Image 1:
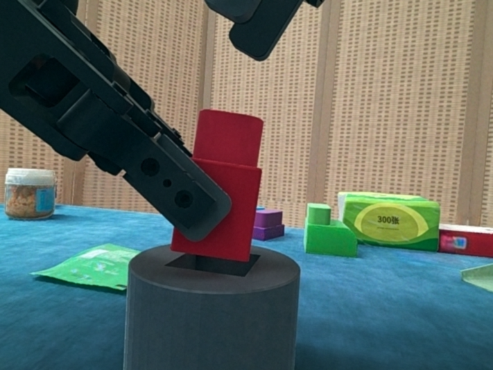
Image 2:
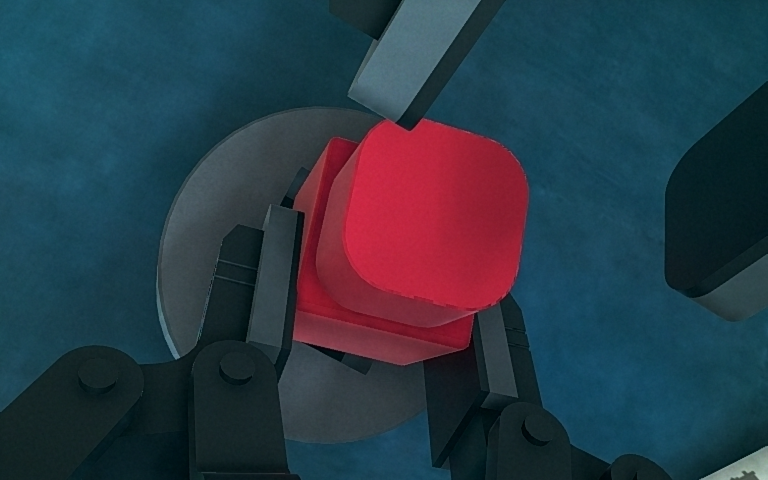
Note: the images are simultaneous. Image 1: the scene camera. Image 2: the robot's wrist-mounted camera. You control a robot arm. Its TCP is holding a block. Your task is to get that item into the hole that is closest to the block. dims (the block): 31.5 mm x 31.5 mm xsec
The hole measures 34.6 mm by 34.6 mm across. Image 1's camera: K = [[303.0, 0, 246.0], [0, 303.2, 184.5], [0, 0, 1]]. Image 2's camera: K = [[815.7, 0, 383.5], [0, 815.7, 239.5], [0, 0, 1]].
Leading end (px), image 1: [213, 247]
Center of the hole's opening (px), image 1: [216, 259]
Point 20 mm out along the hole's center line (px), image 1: [219, 216]
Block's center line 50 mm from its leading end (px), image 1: [229, 136]
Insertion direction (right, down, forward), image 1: [-0.06, 1.00, 0.03]
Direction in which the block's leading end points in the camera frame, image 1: [-0.15, 0.99, 0.01]
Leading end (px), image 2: [350, 279]
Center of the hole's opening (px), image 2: [333, 270]
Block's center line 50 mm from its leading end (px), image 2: [423, 223]
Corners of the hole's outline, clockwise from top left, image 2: [300, 166], [432, 240], [366, 375], [226, 303]
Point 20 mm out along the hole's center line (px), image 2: [354, 260]
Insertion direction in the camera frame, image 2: [-0.27, 0.13, 0.95]
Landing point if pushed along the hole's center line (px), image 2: [344, 281]
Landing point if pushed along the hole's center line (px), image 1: [212, 261]
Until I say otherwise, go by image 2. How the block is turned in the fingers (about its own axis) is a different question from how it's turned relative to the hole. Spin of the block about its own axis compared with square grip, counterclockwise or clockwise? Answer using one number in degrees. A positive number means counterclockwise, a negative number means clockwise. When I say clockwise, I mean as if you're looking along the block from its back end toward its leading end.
-0.9
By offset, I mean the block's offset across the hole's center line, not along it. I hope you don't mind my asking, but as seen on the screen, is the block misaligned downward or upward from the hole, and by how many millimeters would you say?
Downward, 2 mm
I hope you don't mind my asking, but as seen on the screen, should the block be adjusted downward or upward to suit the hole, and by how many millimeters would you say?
Upward, 2 mm
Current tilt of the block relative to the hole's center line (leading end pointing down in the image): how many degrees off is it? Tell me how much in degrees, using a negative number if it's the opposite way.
5.3
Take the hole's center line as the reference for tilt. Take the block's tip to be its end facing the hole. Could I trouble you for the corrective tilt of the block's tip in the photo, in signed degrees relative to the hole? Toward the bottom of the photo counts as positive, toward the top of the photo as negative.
-5.3°
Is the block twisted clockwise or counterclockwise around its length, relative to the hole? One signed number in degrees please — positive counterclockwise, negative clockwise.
14.1
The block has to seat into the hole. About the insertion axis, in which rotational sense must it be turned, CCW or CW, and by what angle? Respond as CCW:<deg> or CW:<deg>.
CW:14.1
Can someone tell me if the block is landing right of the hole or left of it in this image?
It's landing right of it.
